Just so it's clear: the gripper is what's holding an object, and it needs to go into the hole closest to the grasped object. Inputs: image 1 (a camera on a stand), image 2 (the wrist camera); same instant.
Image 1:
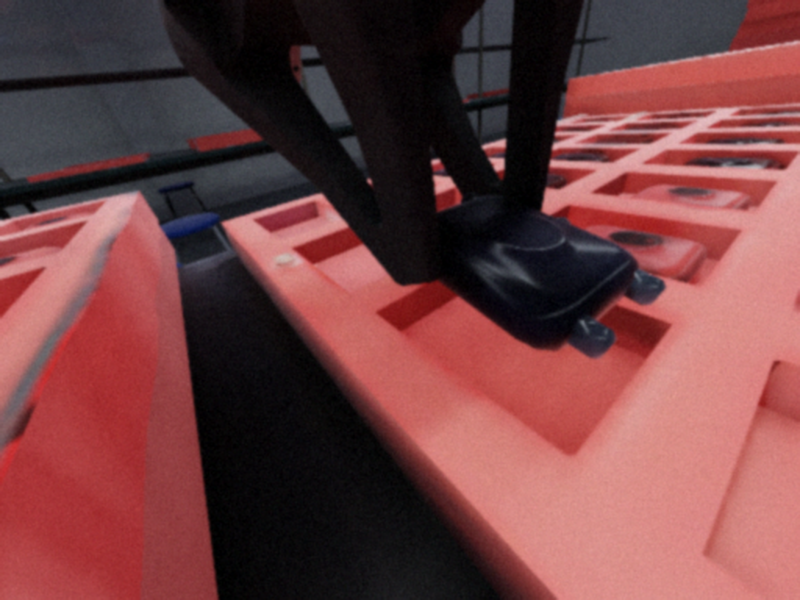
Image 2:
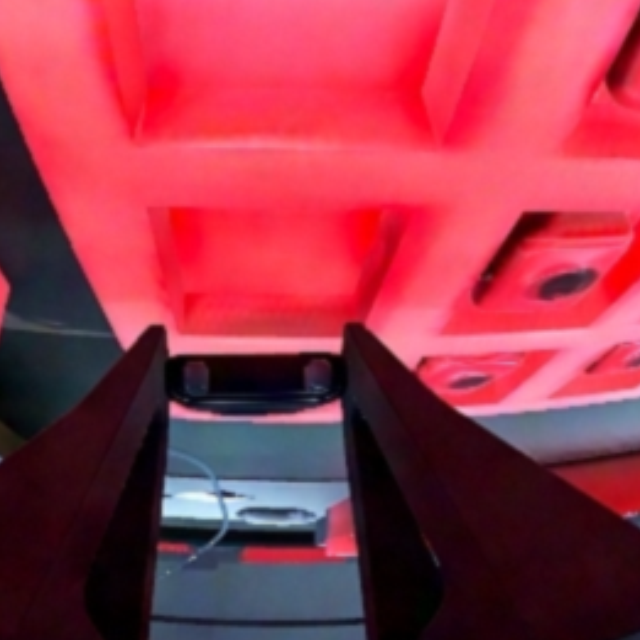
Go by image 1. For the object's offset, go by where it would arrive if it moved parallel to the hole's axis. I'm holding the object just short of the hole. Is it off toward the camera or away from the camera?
It's off toward the camera.
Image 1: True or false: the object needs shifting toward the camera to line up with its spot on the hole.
False
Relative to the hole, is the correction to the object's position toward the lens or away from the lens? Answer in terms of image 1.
Away from the lens
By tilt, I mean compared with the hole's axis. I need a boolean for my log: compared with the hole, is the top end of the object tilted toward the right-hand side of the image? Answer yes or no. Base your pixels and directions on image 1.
yes
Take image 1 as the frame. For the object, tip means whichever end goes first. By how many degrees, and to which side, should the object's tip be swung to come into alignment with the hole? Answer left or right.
12 degrees, right
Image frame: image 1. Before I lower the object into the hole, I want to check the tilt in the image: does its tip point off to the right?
No
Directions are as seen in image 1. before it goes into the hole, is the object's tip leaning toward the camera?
no
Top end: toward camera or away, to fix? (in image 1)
away
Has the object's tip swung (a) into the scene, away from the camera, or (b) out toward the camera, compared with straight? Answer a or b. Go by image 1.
a
